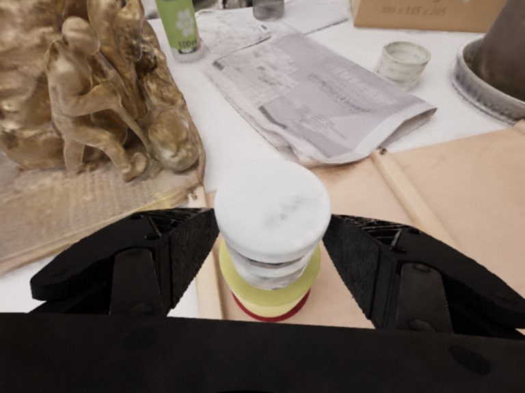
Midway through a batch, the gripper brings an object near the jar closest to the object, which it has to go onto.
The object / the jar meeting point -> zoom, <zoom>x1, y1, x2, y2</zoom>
<zoom>170, 140, 350, 320</zoom>
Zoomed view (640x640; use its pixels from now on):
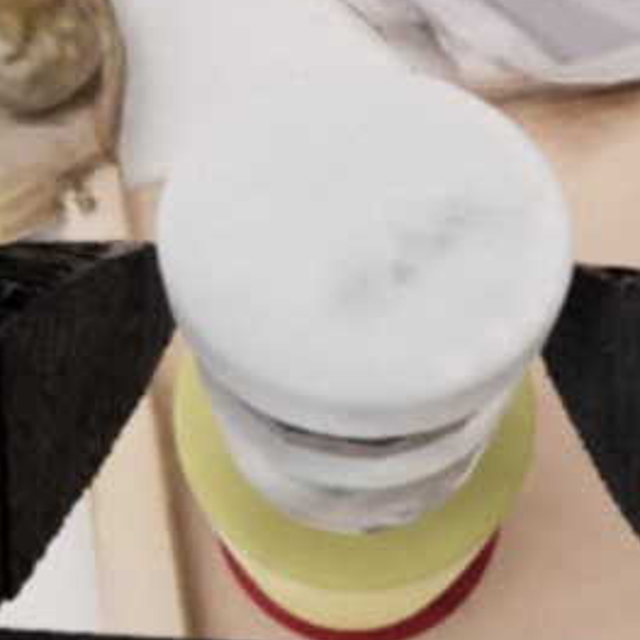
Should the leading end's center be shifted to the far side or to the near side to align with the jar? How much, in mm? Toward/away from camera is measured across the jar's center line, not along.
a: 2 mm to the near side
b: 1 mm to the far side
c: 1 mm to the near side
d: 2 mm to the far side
c
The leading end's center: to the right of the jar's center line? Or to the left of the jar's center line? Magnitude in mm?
0 mm
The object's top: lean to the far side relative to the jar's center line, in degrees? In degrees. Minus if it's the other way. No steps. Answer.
+5.5
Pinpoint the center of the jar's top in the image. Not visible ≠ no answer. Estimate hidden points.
(361, 282)
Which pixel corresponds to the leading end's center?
(362, 249)
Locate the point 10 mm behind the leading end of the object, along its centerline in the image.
(365, 209)
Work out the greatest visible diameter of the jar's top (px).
328 px
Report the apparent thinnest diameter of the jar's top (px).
293 px
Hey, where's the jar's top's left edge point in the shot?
(198, 271)
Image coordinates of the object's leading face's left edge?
(167, 235)
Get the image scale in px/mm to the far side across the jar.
5.6
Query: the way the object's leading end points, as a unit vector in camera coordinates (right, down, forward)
[-0.02, 0.61, 0.79]
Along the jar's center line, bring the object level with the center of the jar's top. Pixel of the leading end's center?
(360, 277)
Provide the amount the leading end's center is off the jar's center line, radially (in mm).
1 mm
